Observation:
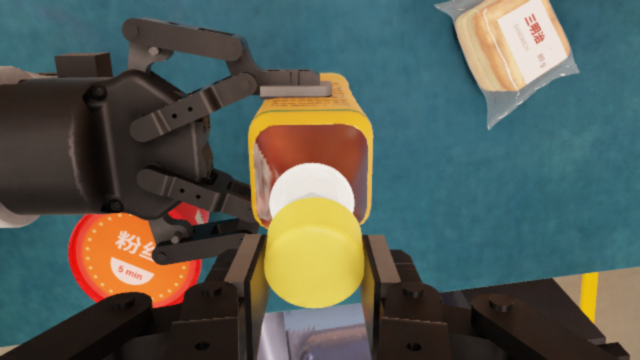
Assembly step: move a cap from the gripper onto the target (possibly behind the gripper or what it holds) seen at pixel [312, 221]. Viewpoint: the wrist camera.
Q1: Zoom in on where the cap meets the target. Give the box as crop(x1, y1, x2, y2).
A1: crop(250, 180, 390, 320)
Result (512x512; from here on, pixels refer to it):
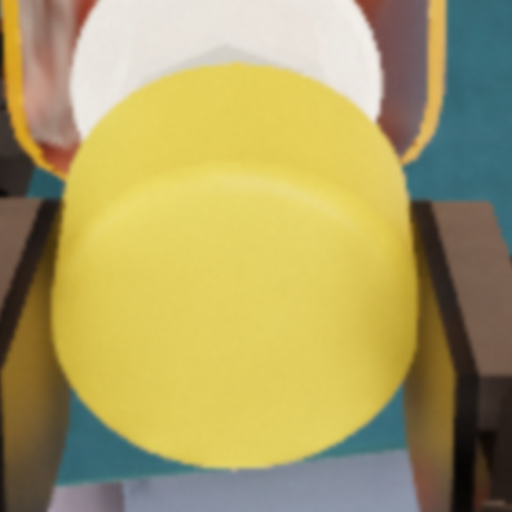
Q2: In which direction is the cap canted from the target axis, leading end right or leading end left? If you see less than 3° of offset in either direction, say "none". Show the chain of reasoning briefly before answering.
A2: Leading end at (235, 213)
10 mm back along its center line: (236, 278)
If it were straight, that would be at (236, 264)
The difference has a component of 0.8 px left
At about 11.79 px/mm, that's 0.8 / 11.79 = 0.1 mm
Its tail end leans asin(0.1 / 10) = 1° that way, so its leading end points right
Answer: none
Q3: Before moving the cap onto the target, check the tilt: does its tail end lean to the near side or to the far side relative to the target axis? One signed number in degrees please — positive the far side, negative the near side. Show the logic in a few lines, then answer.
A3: If it were straight, the cap would be seen about 26° from end-on
It's seen about 33° from end-on
Its tail end leans 33 - 26 = 7° to the far side, so its leading end points to the near side
Answer: 7
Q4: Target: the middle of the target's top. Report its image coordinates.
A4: (227, 153)
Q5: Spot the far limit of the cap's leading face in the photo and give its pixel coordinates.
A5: (237, 353)
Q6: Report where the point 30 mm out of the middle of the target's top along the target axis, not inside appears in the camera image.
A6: (229, 302)
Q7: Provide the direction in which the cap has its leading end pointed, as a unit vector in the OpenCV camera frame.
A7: [-0.01, -0.44, 0.90]
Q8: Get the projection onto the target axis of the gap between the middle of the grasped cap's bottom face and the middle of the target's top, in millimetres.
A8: 13.4 mm
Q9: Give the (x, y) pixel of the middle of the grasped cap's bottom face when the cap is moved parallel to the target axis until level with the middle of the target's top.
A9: (234, 153)
